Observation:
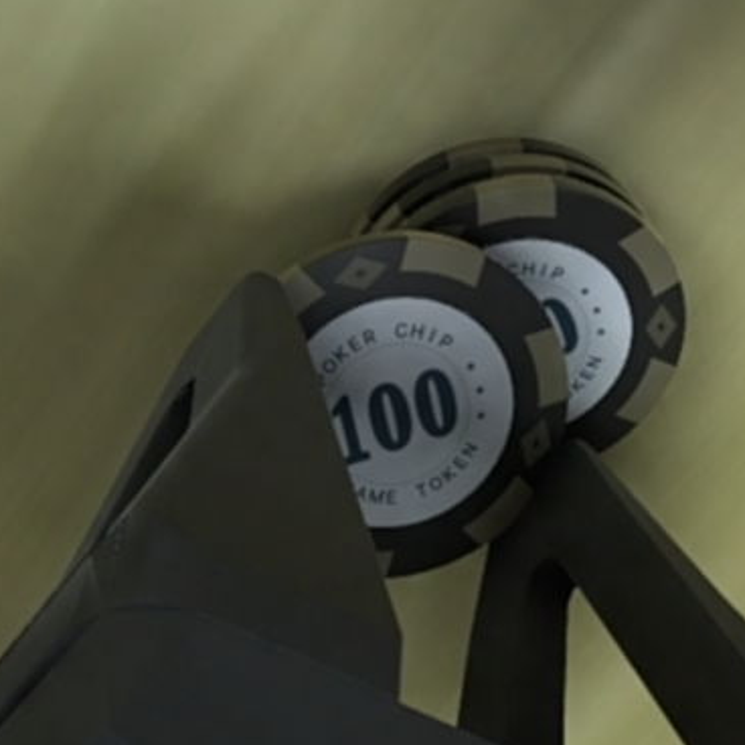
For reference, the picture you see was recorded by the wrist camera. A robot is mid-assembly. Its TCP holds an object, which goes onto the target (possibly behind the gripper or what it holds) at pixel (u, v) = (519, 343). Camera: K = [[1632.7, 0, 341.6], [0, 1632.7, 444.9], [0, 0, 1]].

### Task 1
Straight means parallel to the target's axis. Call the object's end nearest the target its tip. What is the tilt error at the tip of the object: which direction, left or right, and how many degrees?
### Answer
Left, 10.3°
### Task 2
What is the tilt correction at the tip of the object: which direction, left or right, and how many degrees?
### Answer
Right, 10.3°
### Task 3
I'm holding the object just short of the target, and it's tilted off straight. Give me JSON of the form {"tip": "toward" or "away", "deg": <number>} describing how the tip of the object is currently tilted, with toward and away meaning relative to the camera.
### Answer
{"tip": "away", "deg": 9.1}
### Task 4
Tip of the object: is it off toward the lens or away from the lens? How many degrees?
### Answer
Away from the lens, 9.1°
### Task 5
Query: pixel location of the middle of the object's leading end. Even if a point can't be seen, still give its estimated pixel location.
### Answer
(389, 405)
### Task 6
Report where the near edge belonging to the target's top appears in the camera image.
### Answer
(481, 193)
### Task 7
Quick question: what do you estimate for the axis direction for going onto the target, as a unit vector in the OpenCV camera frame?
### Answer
[-0.09, -0.55, 0.83]
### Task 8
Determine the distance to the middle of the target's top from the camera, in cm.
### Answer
19.5 cm
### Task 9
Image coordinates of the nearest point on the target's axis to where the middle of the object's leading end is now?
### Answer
(538, 394)
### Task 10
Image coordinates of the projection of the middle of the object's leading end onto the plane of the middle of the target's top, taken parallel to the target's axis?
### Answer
(378, 353)
